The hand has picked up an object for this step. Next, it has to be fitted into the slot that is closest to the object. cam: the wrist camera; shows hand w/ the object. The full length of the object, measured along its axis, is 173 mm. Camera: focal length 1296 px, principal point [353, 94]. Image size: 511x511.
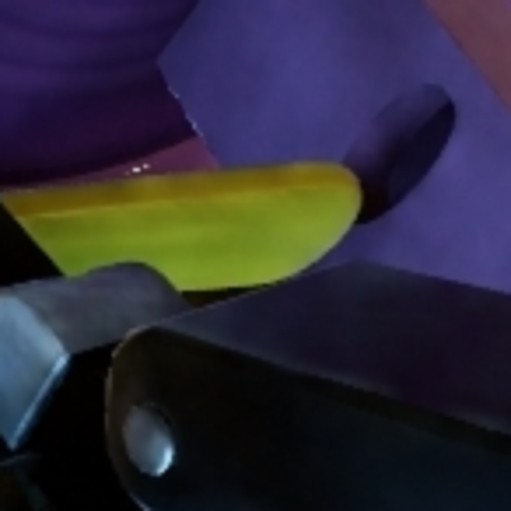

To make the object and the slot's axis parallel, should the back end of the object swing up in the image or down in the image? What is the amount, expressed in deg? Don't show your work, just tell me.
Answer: Up, 1.1°
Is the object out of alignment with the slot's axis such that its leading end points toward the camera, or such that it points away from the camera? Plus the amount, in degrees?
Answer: Toward, 4.2°
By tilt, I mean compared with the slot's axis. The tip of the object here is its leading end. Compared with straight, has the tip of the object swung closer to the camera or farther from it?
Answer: closer
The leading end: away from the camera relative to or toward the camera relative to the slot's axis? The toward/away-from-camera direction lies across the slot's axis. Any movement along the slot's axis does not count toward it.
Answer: Away
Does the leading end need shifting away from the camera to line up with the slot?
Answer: No
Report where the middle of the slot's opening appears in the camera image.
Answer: [391, 154]
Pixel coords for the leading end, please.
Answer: [342, 220]
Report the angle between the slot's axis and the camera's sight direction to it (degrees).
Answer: 37.4°
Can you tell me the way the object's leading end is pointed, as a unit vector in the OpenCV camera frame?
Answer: [0.68, 0.02, 0.73]
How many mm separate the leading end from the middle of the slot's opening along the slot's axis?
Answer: 9.7 mm
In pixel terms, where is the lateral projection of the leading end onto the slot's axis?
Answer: [350, 153]
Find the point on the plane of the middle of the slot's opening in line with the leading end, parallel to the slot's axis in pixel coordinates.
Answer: [383, 218]
